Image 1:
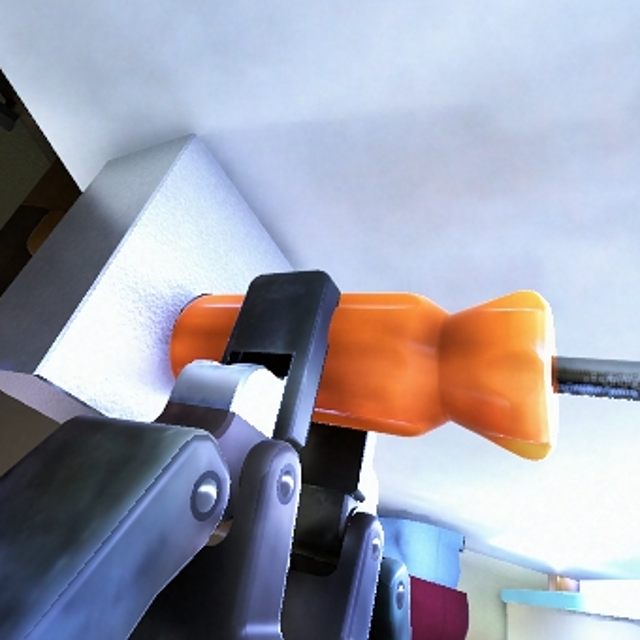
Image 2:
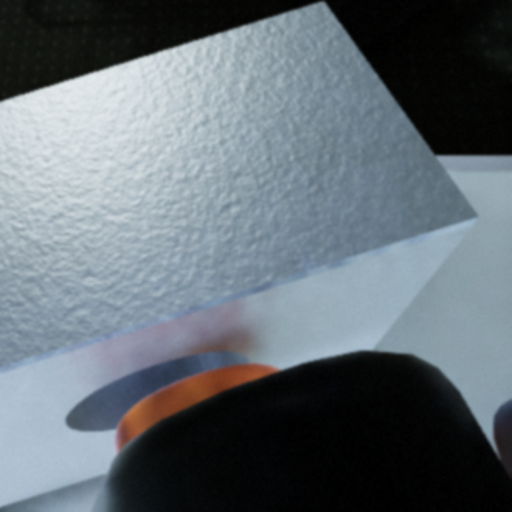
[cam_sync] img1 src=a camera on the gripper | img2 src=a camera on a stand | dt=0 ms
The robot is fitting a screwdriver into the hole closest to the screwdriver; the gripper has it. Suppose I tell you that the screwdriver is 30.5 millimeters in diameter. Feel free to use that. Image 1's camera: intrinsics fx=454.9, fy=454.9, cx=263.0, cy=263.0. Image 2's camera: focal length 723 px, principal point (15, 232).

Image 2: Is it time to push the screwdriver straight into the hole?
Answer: No. Move the screwdriver 5.8 mm to the left and 2.7 mm away from the viewer. Then slide it straight in.

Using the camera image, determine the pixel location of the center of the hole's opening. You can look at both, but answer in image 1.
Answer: (208, 345)

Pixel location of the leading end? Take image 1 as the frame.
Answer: (201, 346)

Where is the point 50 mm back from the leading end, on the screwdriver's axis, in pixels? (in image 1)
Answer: (361, 359)

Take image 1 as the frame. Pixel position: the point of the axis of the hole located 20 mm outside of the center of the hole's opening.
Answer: (261, 348)

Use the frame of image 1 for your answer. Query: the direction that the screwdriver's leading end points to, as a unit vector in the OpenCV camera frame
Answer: [-0.81, 0.05, 0.58]

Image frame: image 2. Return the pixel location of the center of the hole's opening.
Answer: (157, 394)

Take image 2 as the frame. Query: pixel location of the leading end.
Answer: (195, 395)

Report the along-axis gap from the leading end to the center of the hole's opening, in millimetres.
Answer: 3.0 mm

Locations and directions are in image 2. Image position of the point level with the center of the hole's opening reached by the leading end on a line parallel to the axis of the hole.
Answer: (188, 378)

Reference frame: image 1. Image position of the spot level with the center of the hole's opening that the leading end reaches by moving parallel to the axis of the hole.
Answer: (193, 346)

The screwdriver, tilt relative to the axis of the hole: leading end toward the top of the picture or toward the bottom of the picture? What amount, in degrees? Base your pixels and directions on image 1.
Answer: Up, 1°
